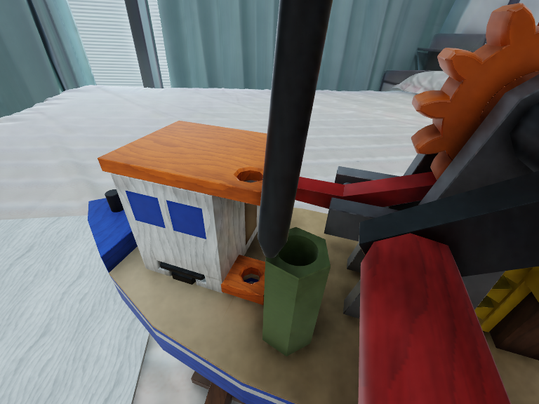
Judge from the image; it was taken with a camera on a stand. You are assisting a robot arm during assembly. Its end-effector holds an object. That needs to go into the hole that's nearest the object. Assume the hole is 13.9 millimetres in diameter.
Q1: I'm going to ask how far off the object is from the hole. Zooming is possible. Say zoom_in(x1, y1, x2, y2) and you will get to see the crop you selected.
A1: zoom_in(180, 170, 360, 350)
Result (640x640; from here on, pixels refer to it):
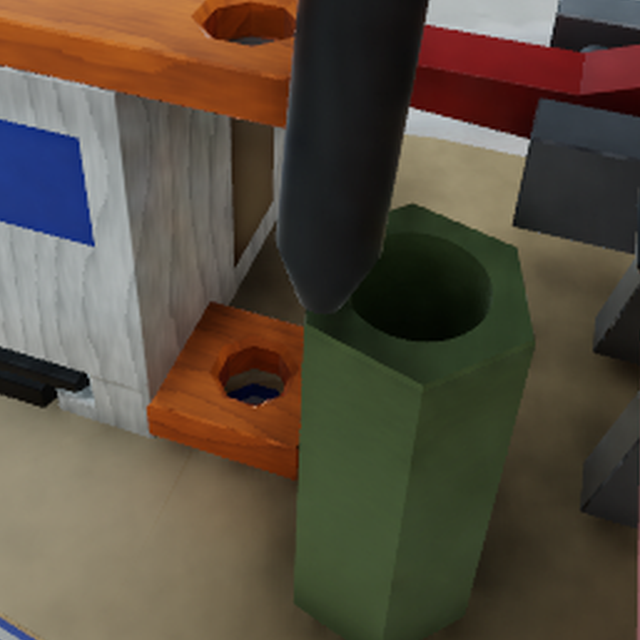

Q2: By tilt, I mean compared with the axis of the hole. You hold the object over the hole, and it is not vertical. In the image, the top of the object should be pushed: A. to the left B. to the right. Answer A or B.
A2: A

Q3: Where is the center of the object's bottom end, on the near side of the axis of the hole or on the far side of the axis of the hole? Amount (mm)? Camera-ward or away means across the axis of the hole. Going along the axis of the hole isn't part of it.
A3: near side, 4.8 mm

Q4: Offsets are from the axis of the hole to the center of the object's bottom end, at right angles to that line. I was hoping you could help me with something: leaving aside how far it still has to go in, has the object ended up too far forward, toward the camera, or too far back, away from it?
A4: forward
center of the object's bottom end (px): (321, 298)
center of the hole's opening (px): (417, 283)
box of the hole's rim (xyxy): [342, 232, 492, 342]
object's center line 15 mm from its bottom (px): (339, 164)
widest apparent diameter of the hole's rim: 151 px
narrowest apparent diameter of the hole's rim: 107 px
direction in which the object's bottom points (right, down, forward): [-0.10, 0.82, 0.57]
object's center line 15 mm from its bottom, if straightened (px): (328, 164)
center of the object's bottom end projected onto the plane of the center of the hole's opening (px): (320, 311)
